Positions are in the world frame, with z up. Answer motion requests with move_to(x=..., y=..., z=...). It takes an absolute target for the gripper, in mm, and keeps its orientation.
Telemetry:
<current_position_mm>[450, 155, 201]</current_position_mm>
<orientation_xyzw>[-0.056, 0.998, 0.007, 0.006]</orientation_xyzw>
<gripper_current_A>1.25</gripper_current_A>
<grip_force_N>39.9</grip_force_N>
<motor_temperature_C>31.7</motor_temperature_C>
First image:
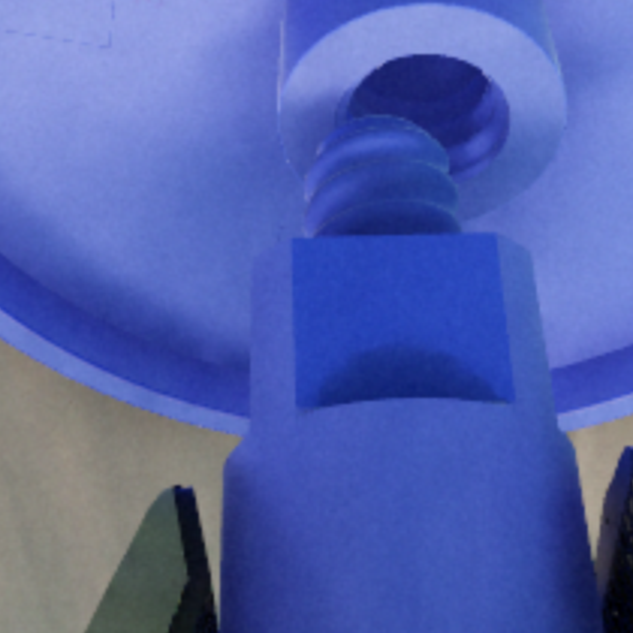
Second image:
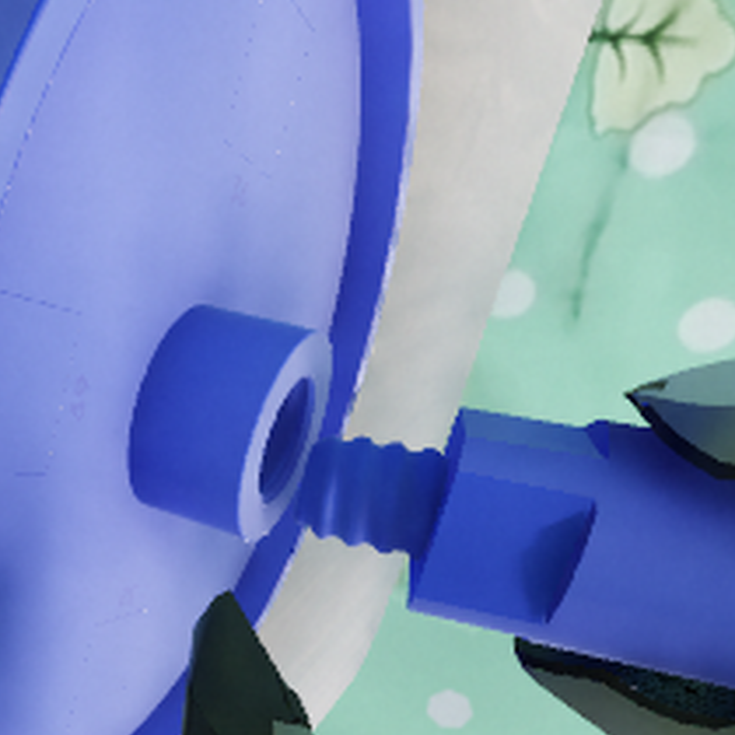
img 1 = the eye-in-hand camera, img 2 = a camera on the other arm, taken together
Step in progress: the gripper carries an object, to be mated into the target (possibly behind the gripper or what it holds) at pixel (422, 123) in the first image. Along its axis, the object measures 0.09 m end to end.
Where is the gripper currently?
[450, 155, 201]

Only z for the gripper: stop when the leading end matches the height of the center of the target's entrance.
move_to(x=450, y=155, z=196)
